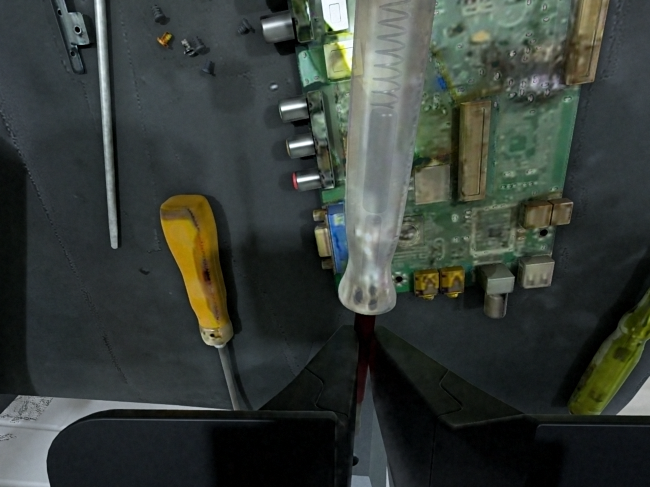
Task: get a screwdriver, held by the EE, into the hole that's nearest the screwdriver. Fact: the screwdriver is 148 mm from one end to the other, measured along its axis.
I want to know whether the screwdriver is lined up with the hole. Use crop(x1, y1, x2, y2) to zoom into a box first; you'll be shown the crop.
crop(300, 347, 440, 487)
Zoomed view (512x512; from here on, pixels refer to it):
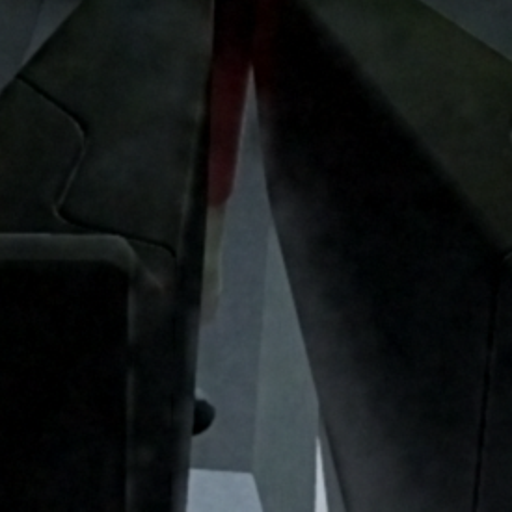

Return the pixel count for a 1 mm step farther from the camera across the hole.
9.4

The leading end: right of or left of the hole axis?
Right

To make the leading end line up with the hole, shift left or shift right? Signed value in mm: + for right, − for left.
-3

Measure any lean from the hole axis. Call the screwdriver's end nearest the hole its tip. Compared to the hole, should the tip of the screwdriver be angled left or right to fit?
Right.

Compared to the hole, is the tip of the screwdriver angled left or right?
Left.

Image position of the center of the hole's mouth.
[186, 410]

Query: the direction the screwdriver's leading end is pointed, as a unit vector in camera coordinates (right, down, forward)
[-0.01, 0.84, 0.54]

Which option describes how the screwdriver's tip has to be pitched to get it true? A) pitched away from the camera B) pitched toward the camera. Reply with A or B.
B

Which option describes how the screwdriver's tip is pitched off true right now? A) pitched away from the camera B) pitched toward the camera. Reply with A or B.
A

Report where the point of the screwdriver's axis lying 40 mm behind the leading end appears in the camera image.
[223, 65]

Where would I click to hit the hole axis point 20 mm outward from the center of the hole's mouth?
[151, 290]

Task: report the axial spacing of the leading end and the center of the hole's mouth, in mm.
14 mm

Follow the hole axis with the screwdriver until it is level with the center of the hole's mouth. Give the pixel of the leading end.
[219, 407]

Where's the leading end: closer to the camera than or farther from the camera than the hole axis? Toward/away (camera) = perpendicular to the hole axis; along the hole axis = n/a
Closer

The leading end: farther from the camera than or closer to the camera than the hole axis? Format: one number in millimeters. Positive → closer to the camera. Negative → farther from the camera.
+1
